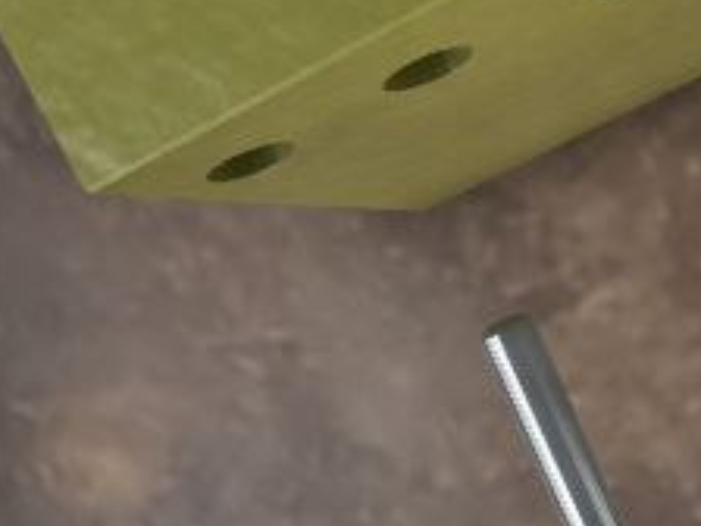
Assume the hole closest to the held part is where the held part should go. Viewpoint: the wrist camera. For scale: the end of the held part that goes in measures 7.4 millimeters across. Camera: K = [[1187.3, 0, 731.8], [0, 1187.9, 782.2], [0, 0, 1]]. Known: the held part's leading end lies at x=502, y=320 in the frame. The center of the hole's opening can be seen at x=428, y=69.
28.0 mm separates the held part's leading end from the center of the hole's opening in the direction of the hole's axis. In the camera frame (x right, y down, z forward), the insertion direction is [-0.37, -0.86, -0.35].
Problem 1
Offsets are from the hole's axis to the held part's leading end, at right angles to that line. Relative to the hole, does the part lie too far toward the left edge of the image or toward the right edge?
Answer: It lies too far toward the left edge.

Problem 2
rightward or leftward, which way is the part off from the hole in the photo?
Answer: leftward

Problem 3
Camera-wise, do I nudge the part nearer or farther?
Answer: farther

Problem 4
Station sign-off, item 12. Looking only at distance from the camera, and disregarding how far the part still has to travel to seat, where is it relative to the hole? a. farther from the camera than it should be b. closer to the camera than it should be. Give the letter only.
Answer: b

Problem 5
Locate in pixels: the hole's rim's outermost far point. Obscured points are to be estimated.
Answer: x=432, y=81

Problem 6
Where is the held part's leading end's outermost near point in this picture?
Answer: x=501, y=319

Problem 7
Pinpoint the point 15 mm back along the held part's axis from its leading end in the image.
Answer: x=555, y=437

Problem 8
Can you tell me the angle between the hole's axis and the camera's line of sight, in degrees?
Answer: 77°

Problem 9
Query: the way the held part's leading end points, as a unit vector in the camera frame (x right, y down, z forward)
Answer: [-0.38, -0.86, -0.35]

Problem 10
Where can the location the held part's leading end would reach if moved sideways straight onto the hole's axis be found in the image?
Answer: x=531, y=309

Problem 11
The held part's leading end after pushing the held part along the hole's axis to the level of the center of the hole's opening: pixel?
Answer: x=395, y=77

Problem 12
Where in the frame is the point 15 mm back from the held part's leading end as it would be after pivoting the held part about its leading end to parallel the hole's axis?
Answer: x=554, y=438
